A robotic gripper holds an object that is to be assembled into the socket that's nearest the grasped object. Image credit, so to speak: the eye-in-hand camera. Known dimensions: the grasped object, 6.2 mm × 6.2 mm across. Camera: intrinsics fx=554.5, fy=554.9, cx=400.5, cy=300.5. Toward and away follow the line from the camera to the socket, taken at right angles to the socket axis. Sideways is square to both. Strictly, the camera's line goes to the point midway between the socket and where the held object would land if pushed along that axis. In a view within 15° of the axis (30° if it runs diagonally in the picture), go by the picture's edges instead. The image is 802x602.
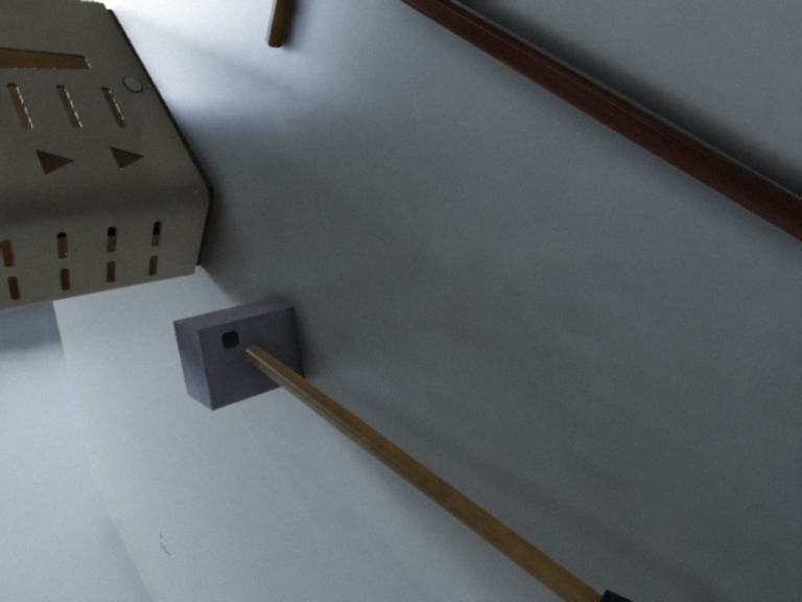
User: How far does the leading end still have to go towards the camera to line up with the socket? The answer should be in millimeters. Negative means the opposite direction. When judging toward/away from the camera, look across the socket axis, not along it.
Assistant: 6.1
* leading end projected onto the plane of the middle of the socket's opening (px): (240, 348)
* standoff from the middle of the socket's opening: 12.5 mm
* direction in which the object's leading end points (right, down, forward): [-0.56, -0.18, 0.81]
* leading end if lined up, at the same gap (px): (241, 343)
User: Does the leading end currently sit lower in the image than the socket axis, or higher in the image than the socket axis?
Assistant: lower
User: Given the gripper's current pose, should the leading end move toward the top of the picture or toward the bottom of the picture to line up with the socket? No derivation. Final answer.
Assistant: up
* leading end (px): (251, 352)
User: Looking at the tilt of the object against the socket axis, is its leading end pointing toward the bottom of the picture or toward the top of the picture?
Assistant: up
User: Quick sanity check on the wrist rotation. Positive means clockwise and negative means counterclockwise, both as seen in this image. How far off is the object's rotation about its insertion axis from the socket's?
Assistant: -8°
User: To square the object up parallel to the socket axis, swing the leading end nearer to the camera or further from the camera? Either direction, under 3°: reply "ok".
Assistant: ok
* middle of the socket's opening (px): (230, 339)
